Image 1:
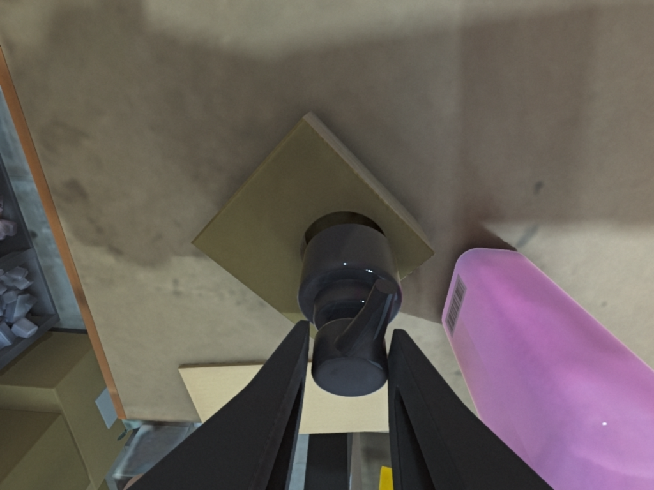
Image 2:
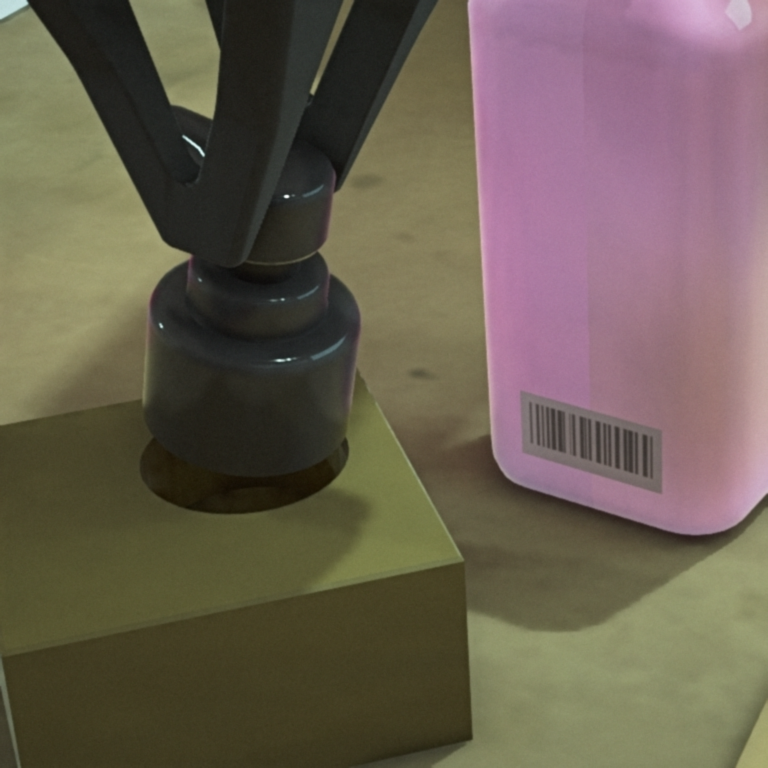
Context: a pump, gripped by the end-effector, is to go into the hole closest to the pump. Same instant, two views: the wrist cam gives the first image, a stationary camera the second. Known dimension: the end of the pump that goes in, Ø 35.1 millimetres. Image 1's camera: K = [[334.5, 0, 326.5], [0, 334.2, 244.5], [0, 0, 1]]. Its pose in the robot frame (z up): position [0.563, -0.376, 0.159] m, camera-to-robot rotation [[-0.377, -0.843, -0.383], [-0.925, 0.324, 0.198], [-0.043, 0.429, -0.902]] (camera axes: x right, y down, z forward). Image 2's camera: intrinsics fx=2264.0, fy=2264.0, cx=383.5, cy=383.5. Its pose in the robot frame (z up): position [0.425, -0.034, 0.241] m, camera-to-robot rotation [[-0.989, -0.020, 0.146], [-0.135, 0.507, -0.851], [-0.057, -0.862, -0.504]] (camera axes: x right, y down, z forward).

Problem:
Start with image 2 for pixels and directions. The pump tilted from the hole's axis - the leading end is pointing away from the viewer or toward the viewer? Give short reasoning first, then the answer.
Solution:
If it were straight, the pump would be seen about 59° from end-on
It's seen about 53° from end-on
Its rear end leans 59 - 53 = 6° toward the viewer, so its leading end points away from the viewer
=> away

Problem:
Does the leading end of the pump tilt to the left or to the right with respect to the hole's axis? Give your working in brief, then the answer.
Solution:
Leading end at (246, 411)
30 mm back along its center line: (260, 265)
If it were straight, that would be at (230, 254)
The difference has a component of 28.3 px to the right
At about 6.14 px/mm, that's 28.3 / 6.14 = 4.6 mm
Its rear end leans asin(4.6 / 30) = 9° that way, so its leading end points to the left
=> left

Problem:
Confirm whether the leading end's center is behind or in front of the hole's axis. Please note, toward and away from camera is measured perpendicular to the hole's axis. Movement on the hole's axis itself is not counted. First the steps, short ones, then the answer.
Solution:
Image 2: leading end at (246, 411), hole at (244, 456)
Image 1: leading end at (349, 261), hole at (344, 252)
Let g be the gap along the axis, d the offset away from image 2's camera, and s the offset to the right in image 2
s ≈ 1.1 mm
In image 2 it looks 7.5 mm out along the axis: 0.85 g + 0.53 d = 7.5
In image 1 it looks 2.0 mm across the axis (right is positive): 0.82 d + 0.57 s = 2.0
Solving: g = 7.8 mm, d = 1.7 mm
=> behind
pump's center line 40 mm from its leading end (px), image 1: (349, 349)
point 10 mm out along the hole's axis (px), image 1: (344, 264)
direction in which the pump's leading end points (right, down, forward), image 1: [0.05, -0.60, 0.80]
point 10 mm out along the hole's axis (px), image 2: (239, 406)
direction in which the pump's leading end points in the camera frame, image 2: [-0.11, 0.80, 0.59]
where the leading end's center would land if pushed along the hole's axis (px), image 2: (250, 450)
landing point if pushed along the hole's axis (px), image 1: (348, 252)
